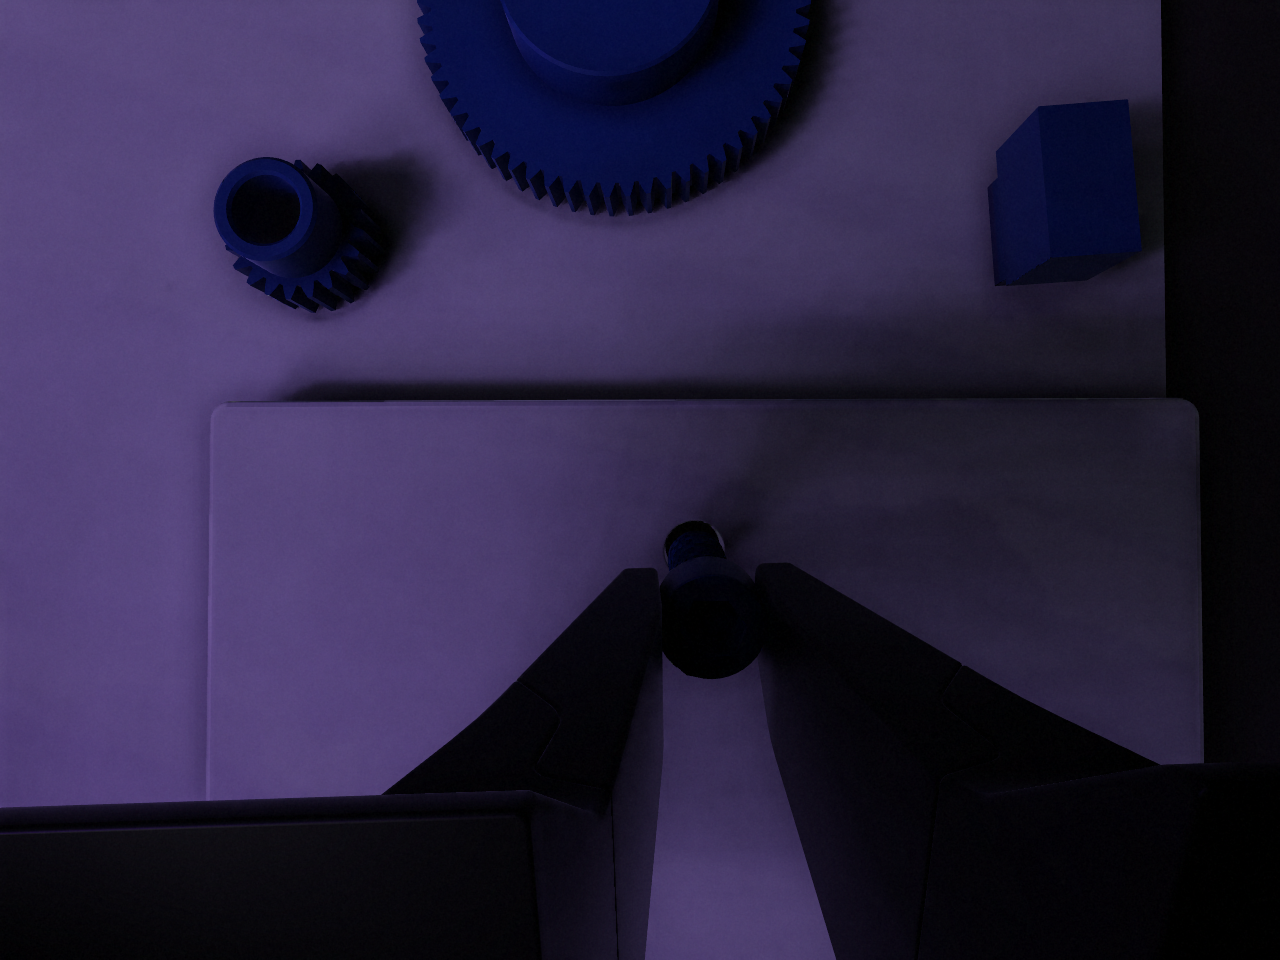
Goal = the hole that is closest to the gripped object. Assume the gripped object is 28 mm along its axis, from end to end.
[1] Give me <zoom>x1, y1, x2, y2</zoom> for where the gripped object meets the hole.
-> <zoom>650, 480, 790, 620</zoom>
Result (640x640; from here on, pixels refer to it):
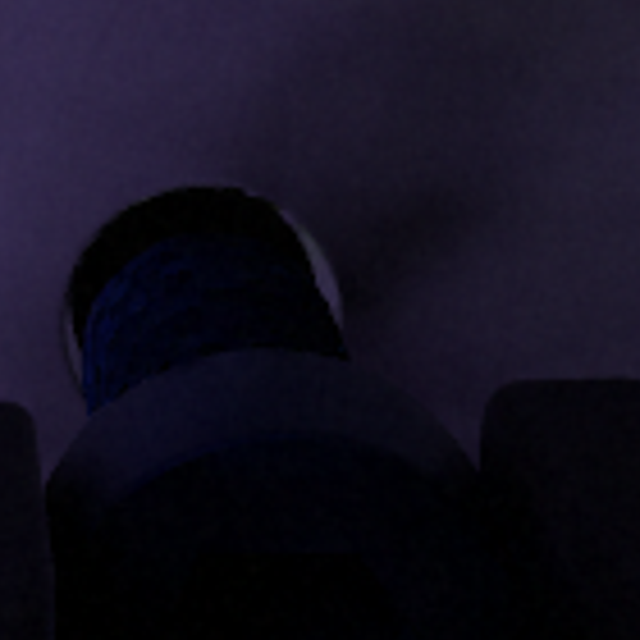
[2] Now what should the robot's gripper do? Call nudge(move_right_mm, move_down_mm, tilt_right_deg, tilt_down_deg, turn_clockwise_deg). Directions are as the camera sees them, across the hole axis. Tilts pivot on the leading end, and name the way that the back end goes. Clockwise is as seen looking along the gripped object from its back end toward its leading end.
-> nudge(0.0, -0.6, -3, -12, 0)
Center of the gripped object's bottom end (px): (208, 350)
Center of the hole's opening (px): (202, 324)
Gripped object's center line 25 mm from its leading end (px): (274, 618)
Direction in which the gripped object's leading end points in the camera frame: [-0.01, -0.19, 0.98]
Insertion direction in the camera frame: [0.04, 0.02, 1.00]
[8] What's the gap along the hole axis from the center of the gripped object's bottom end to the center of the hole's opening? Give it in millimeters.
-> Unclear from nearly end-on: about 0 to 12 mm. A side view would help.
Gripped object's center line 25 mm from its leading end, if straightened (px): (231, 410)
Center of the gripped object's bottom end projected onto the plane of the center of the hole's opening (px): (204, 340)
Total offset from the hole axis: 0.6 mm
